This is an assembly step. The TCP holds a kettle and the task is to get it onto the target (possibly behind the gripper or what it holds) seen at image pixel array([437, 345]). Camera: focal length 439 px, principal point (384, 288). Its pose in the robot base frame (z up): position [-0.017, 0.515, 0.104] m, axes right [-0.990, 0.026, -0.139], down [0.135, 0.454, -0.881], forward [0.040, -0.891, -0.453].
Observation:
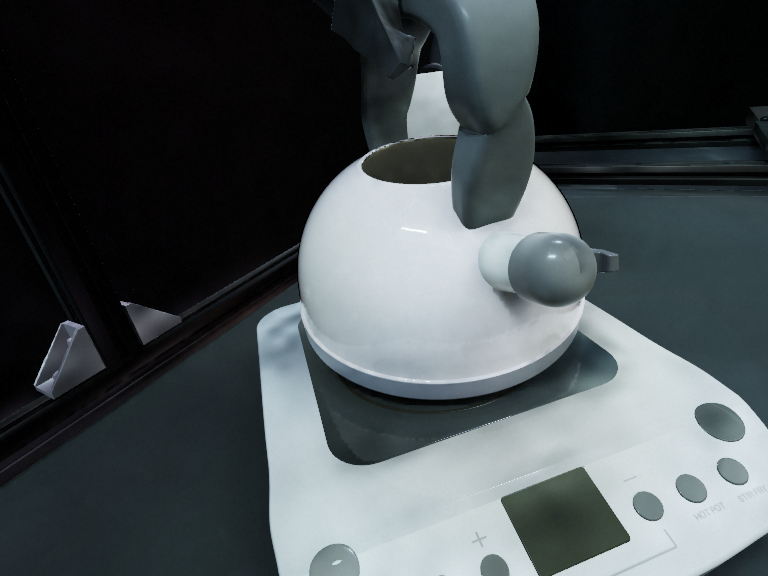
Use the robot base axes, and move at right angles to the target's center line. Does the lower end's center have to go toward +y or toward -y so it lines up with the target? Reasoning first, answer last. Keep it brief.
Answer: Move to the right ≈ -1.7 mm, along [-1.00, 0.08, 0.00]
Move away from the viewer ≈ -21.9 mm, along [-0.08, -1.00, 0.00]
y: -1.7 × 0.08 + -21.9 × -1.0 = 21.8 mm
Answer: +y

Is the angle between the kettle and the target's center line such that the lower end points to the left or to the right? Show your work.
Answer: Lower end at (436, 297)
50 mm back along its center line: (431, 198)
If it were straight, that would be at (426, 193)
The difference has a component of 4.2 px to the right
At about 2.44 px/mm, that's 4.2 / 2.44 = 1.7 mm
Its upper end leans asin(1.7 / 50) = 2° that way, so its lower end points to the left
Answer: left

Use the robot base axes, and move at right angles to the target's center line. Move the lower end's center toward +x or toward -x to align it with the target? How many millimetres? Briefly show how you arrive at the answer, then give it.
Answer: Move to the right ≈ -1.7 mm, along [-1.00, 0.08, 0.00]
Move away from the viewer ≈ -21.9 mm, along [-0.08, -1.00, 0.00]
x: -1.7 × -1.0 + -21.9 × -0.08 = 3.5 mm
Answer: +x, 3.5 mm

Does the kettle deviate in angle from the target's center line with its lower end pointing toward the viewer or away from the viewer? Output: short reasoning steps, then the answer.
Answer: Lower end at (436, 297)
50 mm back along its center line: (431, 198)
If it were straight, that would be at (426, 193)
The difference has a component of 4.4 px toward the viewer
At about 0.68 px/mm, that's 4.4 / 0.68 = 6.5 mm
Its upper end leans asin(6.5 / 50) = 7° that way, so its lower end points away from the viewer
Answer: away

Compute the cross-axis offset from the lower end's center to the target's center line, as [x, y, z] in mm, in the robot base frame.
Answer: [3.5, 21.7, 0.0]

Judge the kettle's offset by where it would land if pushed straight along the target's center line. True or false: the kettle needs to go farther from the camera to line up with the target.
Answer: False

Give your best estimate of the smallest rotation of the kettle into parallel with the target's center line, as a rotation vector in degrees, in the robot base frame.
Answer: [8, 1, 0]
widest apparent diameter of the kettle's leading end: 276 px
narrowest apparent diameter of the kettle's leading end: 167 px
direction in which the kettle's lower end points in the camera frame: [0.11, 0.82, 0.57]
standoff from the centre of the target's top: 11.8 mm
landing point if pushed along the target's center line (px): (438, 318)
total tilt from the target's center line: 8°
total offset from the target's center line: 22.0 mm
